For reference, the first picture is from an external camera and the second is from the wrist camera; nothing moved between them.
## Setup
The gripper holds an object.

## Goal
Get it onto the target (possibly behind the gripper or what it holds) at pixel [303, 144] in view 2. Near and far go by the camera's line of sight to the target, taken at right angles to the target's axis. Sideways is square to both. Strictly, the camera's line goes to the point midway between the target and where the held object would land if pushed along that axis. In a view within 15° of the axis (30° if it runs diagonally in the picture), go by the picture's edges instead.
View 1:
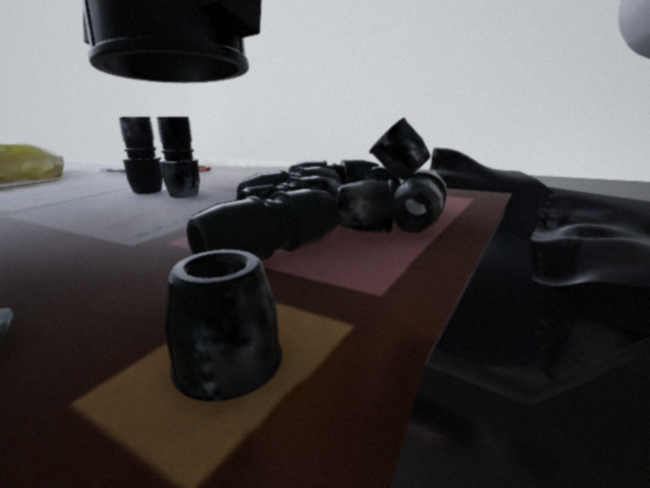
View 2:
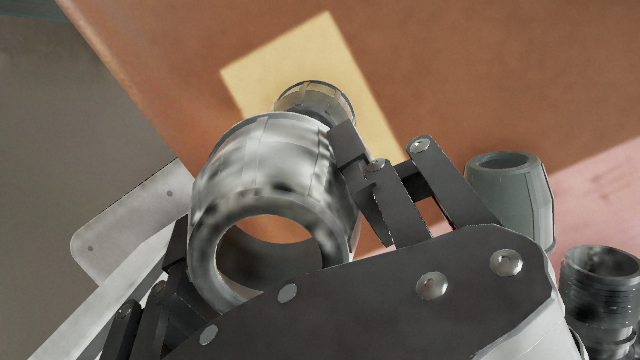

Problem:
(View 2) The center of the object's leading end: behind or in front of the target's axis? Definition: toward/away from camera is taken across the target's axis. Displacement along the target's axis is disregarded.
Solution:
in front
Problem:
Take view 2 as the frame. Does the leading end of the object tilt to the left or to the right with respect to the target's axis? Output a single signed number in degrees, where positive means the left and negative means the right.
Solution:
6
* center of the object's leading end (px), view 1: (175, 69)
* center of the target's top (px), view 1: (216, 264)
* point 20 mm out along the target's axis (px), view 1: (210, 214)
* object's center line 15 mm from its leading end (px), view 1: (168, 16)
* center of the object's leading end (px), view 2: (281, 186)
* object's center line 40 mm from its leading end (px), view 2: (270, 252)
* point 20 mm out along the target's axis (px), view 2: (297, 156)
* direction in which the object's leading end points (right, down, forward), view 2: [-0.02, -0.36, 0.93]
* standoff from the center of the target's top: 69 mm
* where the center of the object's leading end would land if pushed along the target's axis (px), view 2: (307, 133)
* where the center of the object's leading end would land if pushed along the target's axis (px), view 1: (202, 265)
